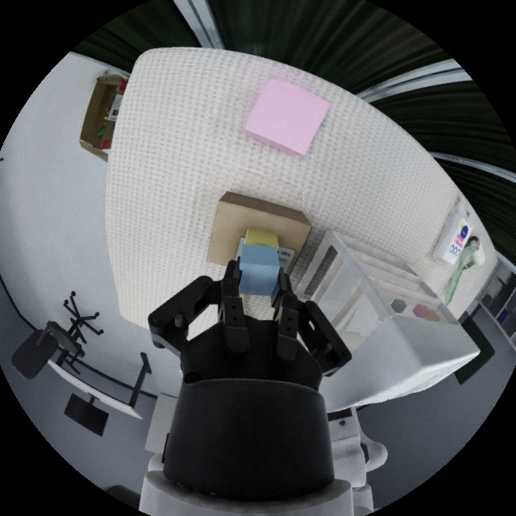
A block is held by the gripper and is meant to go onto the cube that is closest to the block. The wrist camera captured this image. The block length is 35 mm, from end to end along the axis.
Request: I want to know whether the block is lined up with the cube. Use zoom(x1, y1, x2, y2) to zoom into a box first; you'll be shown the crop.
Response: zoom(200, 210, 300, 310)
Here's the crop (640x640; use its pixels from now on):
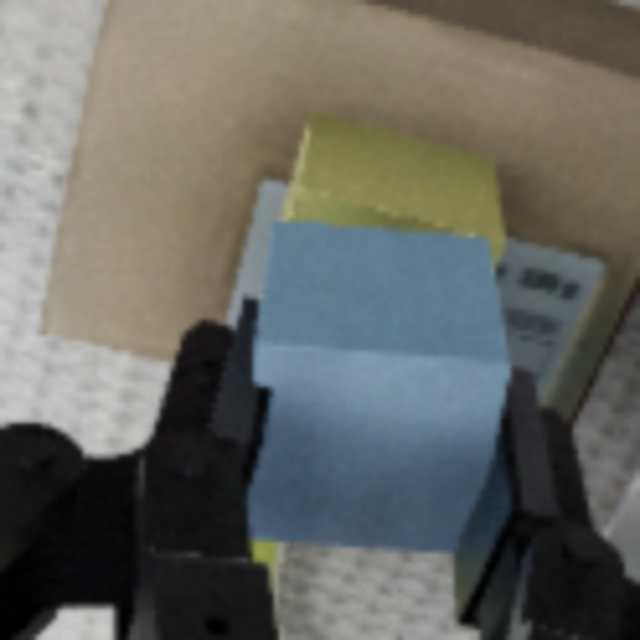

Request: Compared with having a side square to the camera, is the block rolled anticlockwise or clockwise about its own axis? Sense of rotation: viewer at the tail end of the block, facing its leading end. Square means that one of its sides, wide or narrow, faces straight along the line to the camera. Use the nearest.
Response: Clockwise

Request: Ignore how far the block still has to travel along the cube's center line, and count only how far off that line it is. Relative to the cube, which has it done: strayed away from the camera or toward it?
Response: toward

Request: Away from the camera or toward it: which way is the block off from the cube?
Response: toward

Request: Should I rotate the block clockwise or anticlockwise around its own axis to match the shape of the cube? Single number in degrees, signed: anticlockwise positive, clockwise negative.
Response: -11

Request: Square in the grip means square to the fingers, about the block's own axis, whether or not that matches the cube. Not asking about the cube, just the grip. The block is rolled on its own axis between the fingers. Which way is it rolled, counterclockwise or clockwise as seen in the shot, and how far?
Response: Counterclockwise, 11°

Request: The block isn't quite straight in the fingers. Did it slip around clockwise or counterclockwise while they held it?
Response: It slipped around counterclockwise, 11 degrees.

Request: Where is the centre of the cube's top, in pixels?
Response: (373, 306)

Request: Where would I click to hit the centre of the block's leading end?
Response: (371, 320)

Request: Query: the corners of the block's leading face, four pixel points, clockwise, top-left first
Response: (272, 217), (489, 235), (460, 413), (261, 398)

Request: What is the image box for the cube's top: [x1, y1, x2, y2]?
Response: [245, 186, 507, 413]

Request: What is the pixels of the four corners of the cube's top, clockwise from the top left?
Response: (298, 186), (507, 243), (440, 413), (245, 365)

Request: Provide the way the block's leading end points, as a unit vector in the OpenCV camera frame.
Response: [0.00, -0.52, 0.85]

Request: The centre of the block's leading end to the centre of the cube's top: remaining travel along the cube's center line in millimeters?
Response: 8.5 mm

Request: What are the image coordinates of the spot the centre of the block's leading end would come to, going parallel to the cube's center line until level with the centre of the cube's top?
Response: (371, 294)

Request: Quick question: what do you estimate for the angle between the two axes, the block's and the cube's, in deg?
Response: 1
